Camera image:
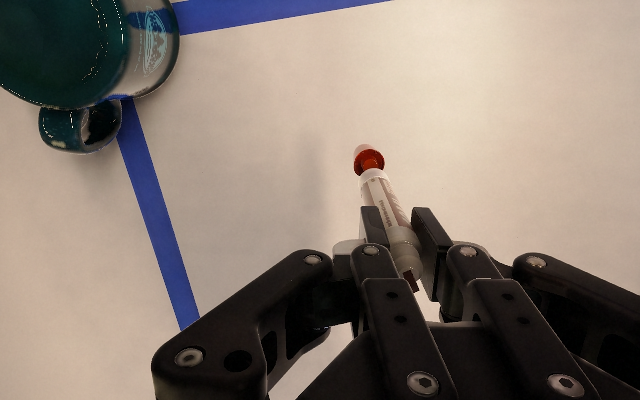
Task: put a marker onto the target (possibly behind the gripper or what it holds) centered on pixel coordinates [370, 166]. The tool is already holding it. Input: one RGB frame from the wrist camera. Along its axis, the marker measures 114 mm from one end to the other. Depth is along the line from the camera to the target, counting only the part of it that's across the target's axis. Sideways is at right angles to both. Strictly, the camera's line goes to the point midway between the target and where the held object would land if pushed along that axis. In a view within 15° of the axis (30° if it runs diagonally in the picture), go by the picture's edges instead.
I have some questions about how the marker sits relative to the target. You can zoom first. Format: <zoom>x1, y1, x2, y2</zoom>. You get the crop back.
<zoom>340, 130, 440, 230</zoom>
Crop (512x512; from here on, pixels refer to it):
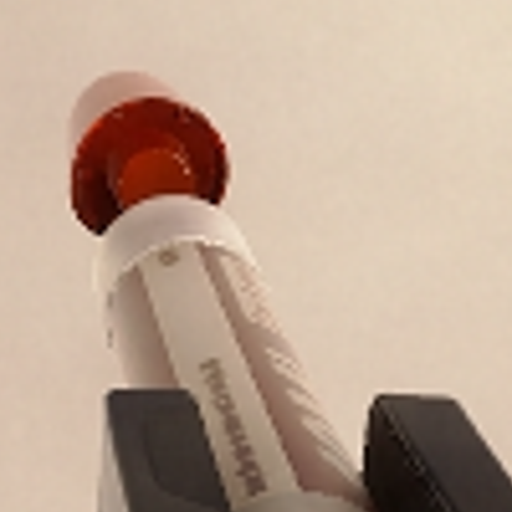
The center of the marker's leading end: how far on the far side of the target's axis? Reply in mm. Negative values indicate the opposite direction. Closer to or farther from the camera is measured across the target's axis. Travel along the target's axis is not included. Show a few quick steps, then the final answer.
Leading end at x=170, y=269, target at x=157, y=187
Gap along the axis ≈ 1.4 mm
Pushed straight on, it lands at x=169, y=265
Its miss has a component of 74.8 px further from the camera
Scale that way ≈ 8.32 px/mm
Offset = 74.8 / 8.32 = 9.0 mm
So: 9.0
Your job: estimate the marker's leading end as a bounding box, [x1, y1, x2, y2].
[92, 194, 248, 342]
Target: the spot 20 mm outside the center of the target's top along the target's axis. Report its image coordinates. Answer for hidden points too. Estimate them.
x=183, y=239
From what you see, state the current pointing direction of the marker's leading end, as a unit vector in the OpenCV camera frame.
[0.00, -0.35, 0.94]
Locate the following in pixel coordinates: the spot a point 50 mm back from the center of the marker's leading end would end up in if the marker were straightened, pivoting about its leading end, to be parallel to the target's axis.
x=248, y=434
